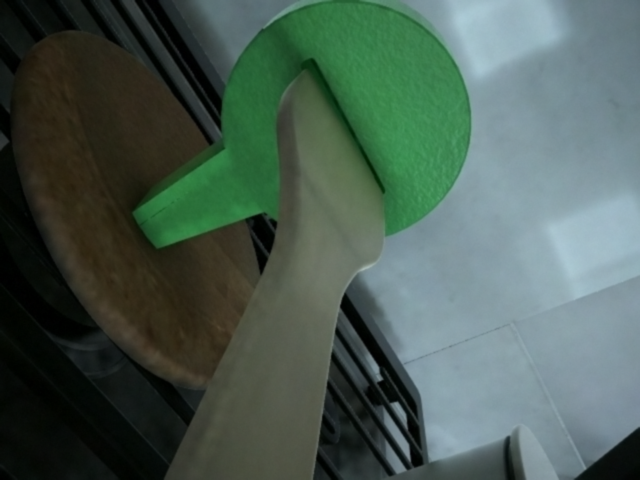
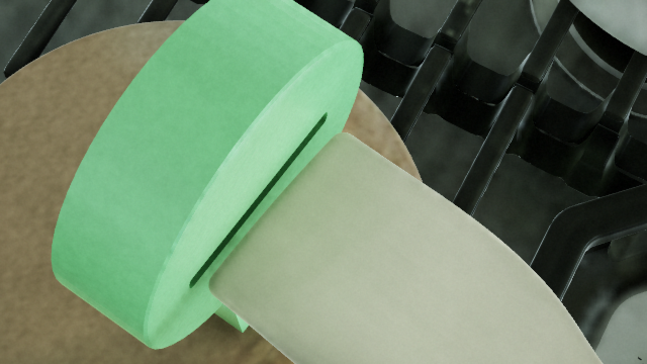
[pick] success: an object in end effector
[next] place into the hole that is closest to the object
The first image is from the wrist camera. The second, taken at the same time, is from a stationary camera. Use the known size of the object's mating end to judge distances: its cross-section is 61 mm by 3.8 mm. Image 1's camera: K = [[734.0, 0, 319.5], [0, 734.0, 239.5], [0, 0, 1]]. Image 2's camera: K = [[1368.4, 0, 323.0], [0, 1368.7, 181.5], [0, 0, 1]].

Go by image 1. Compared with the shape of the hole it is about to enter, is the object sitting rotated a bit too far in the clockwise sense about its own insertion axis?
No

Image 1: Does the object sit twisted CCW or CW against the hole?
It sits twisted 3° CCW.

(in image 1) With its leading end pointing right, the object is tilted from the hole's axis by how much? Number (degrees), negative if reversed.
1

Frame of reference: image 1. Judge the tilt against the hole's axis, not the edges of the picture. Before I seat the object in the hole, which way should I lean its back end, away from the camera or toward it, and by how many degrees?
Away from the camera, by 3 degrees.

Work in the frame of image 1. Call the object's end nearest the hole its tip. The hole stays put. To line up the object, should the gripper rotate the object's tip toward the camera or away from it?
Rotate the tip 3° toward the camera.

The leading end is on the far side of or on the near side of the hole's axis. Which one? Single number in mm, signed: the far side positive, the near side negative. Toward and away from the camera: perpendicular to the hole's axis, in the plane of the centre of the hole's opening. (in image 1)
0.2
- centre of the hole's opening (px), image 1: [344, 130]
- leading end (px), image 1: [344, 133]
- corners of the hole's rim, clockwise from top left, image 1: [298, 63], [312, 56], [387, 192], [373, 199]
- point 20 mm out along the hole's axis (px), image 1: [341, 146]
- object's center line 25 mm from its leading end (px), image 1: [339, 150]
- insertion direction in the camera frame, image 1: [0.09, -0.43, 0.90]
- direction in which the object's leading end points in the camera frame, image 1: [0.10, -0.38, 0.92]
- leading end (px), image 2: [271, 204]
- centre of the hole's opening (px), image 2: [260, 198]
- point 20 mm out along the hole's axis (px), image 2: [319, 238]
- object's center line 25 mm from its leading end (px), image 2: [343, 258]
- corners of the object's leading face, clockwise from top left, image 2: [333, 130], [333, 135], [207, 280], [206, 277]
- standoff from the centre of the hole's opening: 3.5 mm
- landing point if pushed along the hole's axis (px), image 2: [261, 197]
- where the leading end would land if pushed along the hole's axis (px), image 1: [344, 131]

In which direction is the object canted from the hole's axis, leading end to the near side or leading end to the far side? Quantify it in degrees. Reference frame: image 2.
far side, 2°

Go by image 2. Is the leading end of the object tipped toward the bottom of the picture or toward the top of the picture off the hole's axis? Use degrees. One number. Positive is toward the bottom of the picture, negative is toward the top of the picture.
-3
